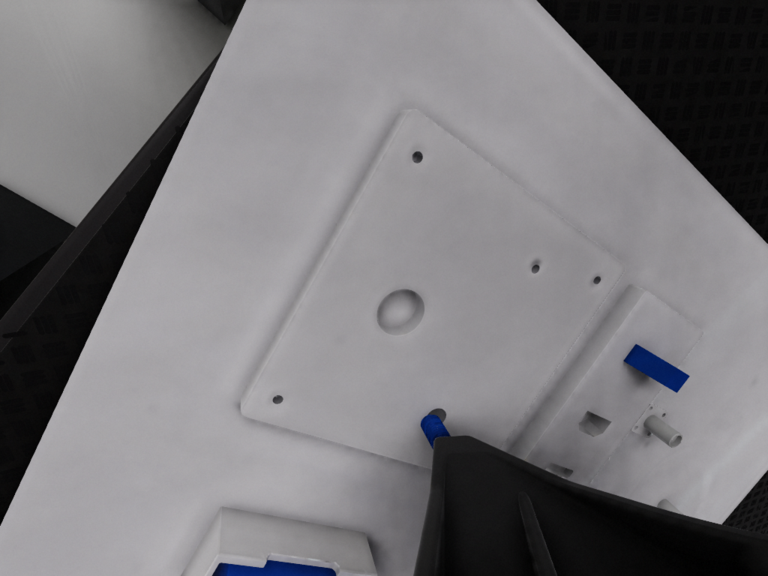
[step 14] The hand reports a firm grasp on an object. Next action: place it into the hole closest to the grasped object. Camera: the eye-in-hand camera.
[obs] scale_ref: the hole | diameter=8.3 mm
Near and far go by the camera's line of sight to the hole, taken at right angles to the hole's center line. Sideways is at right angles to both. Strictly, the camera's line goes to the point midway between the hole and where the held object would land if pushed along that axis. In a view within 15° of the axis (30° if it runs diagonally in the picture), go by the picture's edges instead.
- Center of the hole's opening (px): (436, 417)
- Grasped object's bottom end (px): (430, 422)
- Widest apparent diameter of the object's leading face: 21 px
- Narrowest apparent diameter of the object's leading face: 17 px
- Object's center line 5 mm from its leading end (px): (434, 430)
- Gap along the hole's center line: 2 mm
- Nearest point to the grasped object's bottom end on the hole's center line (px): (437, 420)
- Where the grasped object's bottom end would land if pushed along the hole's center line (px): (428, 420)
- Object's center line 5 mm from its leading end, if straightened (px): (435, 431)
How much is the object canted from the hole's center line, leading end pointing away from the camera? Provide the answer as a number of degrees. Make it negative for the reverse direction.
8
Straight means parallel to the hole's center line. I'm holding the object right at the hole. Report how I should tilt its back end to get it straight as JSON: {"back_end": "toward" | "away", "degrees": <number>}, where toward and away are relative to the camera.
{"back_end": "away", "degrees": 8}
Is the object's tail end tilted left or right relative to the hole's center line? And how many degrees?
Left, 1°
